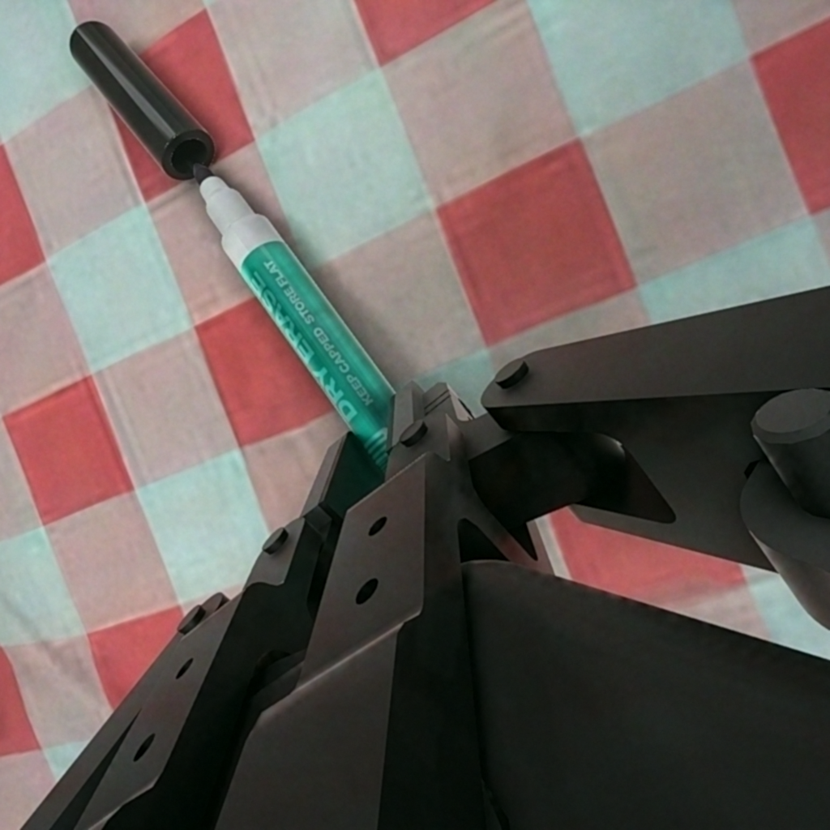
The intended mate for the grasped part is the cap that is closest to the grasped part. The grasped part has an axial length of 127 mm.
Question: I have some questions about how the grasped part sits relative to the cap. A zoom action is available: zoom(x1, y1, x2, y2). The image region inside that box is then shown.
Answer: zoom(120, 130, 260, 270)
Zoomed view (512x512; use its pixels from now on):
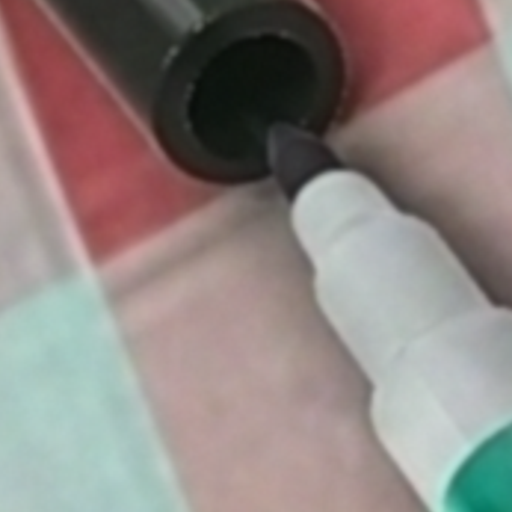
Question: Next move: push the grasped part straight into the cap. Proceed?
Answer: Not yet. Tilt the grasped part's rear end 4° right and 4° to the far side, pivoting on its leading end. Then guide it straight in.
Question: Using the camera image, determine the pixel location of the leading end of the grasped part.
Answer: (277, 129)
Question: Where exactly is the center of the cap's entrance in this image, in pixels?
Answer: (255, 99)
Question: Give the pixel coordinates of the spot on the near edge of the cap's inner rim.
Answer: (216, 54)
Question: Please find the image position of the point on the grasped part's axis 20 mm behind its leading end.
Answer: (415, 320)
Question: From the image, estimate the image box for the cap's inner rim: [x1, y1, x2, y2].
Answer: [188, 34, 318, 159]
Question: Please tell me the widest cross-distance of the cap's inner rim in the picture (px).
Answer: 142 px
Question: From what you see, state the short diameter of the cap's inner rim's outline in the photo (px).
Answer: 112 px
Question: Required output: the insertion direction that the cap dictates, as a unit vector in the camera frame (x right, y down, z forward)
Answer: [-0.65, -0.76, 0.07]
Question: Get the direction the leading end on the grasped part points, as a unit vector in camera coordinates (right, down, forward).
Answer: [-0.59, -0.80, 0.14]
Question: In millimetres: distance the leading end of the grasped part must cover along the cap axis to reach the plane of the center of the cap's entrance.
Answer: 1.7 mm
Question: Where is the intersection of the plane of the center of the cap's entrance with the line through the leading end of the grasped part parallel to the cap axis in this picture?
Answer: (264, 114)
